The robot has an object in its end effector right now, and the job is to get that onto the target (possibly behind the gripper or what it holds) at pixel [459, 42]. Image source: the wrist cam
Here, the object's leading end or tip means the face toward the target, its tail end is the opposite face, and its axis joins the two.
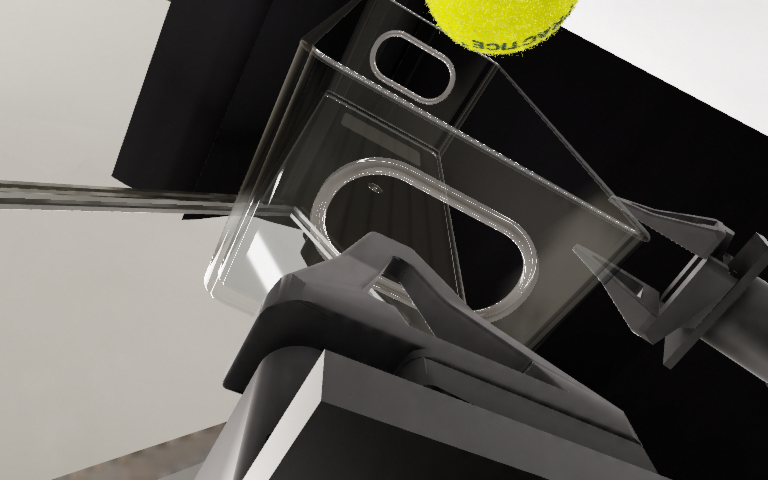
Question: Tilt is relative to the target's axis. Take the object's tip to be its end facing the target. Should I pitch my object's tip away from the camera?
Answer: Yes.
